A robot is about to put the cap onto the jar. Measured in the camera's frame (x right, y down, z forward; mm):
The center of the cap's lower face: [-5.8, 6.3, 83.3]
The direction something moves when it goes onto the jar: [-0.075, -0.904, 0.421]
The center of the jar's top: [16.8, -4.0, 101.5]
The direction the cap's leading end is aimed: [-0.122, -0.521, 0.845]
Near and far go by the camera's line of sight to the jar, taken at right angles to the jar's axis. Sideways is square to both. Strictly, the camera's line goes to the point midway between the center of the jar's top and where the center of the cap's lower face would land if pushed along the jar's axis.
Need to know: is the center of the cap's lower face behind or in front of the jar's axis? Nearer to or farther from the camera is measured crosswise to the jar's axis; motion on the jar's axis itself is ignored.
In front
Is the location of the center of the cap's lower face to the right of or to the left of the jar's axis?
Left
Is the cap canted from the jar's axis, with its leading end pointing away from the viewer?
Yes
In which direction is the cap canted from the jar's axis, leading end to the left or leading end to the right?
Left
